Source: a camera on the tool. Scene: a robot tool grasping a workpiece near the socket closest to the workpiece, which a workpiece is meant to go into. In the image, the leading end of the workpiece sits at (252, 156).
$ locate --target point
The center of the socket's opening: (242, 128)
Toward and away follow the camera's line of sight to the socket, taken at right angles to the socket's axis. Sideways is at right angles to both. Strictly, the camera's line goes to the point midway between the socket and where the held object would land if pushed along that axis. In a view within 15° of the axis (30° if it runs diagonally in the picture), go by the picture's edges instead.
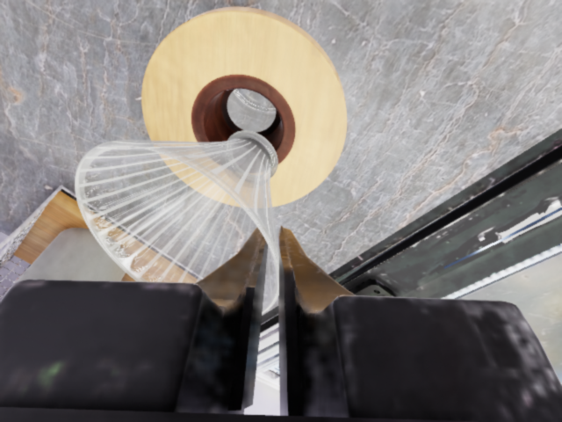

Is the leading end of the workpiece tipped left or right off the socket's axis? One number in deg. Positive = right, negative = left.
13
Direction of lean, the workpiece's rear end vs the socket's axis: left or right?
Left
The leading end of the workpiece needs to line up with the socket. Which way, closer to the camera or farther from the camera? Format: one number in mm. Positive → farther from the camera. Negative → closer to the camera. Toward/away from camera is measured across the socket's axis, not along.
-10
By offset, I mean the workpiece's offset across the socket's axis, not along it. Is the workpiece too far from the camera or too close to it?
Too far from the camera, by 10 mm.
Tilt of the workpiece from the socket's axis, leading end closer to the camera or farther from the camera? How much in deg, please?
Closer, 6°
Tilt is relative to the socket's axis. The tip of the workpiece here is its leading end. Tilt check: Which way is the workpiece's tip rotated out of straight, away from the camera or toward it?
The tip is rotated 6° toward the camera.
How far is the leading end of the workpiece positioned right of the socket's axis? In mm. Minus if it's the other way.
11
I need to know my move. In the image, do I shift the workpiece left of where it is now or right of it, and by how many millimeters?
Left of it, 11 mm
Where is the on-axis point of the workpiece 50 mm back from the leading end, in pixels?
(208, 206)
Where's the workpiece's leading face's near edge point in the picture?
(260, 133)
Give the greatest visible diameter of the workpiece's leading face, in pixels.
58 px
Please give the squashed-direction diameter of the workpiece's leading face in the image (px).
44 px
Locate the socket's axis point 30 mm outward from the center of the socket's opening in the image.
(231, 154)
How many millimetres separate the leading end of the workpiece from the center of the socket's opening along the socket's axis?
8 mm
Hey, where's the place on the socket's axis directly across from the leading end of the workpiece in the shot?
(240, 135)
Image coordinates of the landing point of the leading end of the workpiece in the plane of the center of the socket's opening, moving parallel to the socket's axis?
(254, 149)
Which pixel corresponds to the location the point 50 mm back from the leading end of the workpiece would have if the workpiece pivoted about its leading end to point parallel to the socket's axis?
(233, 209)
